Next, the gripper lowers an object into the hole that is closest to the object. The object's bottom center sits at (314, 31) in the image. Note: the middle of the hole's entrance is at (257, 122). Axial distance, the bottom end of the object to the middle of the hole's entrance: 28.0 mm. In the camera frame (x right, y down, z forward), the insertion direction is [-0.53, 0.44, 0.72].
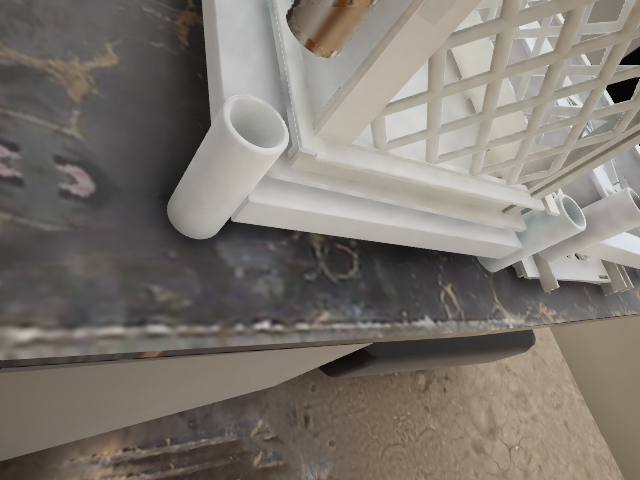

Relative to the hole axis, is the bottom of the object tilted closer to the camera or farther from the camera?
farther

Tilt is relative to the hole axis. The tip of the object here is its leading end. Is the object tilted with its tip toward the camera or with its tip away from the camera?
It's tilted 3° with its tip away from the camera.

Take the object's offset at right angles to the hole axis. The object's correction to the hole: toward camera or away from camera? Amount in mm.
Toward camera, 6.4 mm.

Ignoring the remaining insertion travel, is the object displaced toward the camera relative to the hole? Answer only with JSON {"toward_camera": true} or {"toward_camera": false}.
{"toward_camera": false}

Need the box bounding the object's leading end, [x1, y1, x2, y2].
[285, 5, 341, 58]

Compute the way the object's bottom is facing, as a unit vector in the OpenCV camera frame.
[-0.53, 0.39, 0.75]

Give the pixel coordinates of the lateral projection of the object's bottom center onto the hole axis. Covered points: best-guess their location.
(310, 46)

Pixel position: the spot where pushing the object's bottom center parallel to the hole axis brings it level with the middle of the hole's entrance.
(263, 108)
